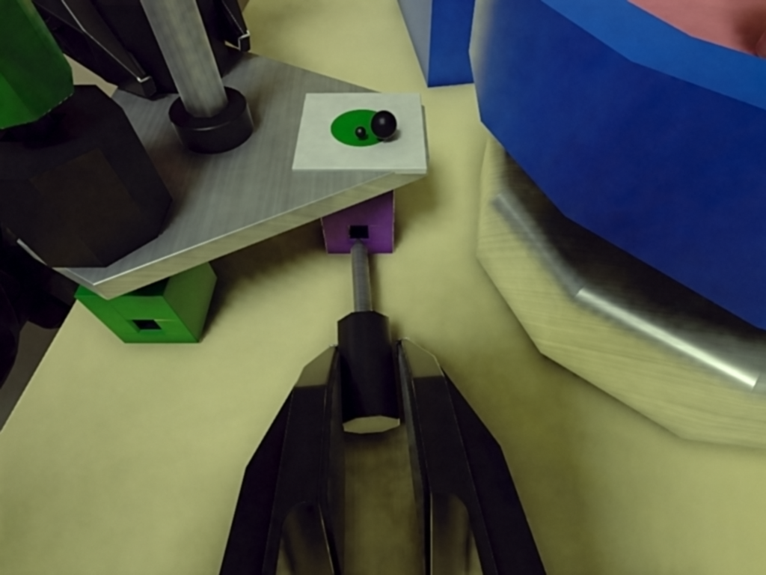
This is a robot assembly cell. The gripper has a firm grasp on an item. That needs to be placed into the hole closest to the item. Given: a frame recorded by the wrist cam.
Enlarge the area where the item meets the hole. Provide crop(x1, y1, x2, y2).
crop(290, 190, 430, 330)
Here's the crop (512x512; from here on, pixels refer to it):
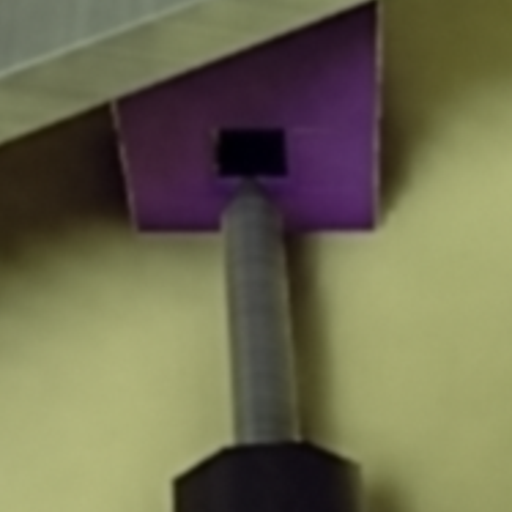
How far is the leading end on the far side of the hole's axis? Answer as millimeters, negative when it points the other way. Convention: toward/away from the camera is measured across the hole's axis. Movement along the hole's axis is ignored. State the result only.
-0.2
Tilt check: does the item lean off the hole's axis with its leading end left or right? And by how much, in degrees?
left, 5°
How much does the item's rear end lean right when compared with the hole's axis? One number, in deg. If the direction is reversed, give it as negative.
5
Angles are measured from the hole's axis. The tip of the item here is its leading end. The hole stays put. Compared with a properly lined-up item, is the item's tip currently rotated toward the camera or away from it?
The tip is rotated 2° toward the camera.
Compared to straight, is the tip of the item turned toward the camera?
Yes
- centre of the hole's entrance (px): (249, 158)
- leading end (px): (249, 182)
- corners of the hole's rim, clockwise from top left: (210, 134), (283, 132), (287, 182), (217, 183)
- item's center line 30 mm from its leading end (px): (269, 494)
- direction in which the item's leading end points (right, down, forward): [-0.08, -0.84, 0.54]
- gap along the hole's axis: 2.9 mm
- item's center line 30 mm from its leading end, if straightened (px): (232, 488)
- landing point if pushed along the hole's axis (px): (250, 157)
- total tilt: 6°
